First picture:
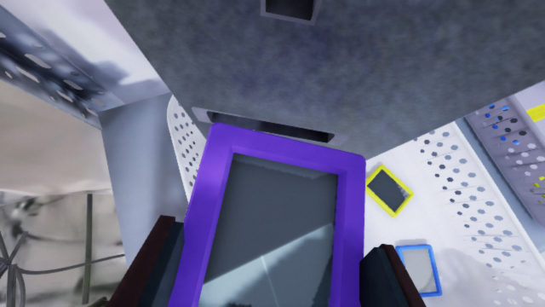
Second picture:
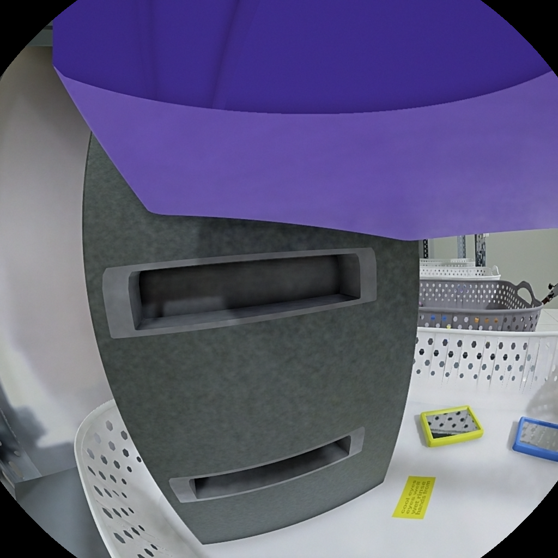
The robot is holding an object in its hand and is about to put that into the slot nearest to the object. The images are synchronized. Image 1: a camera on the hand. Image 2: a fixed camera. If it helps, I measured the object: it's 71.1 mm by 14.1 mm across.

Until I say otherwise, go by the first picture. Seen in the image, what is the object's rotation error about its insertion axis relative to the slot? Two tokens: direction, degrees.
clockwise 7
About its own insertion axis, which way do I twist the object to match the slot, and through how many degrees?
Counterclockwise, through 7 degrees.
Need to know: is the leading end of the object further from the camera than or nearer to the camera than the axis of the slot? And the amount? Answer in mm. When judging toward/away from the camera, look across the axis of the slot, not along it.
22.1 mm nearer
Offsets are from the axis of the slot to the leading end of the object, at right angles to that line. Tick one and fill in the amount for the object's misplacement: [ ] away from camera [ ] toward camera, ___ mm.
Toward camera, 22.1 mm
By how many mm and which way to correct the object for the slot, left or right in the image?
11.0 mm left
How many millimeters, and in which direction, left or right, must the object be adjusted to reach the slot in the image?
11.0 mm, left
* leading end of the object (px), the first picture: (289,142)
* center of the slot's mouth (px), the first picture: (270,127)
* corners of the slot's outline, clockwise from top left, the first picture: (204,110), (336,134), (327,143), (211,122)
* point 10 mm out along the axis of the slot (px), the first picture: (267,144)
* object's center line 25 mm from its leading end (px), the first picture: (281,196)
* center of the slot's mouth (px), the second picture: (258,288)
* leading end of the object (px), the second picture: (309,197)
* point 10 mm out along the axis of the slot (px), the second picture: (269,293)
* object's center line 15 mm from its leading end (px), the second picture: (345,177)
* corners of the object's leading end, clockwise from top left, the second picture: (161,154), (404,198), (406,241), (152,215)
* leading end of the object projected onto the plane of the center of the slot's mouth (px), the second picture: (286,208)
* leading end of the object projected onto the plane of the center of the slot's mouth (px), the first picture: (293,114)
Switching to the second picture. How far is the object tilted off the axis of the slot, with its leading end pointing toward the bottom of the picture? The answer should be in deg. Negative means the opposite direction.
3
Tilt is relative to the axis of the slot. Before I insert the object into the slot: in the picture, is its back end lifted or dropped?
Lifted
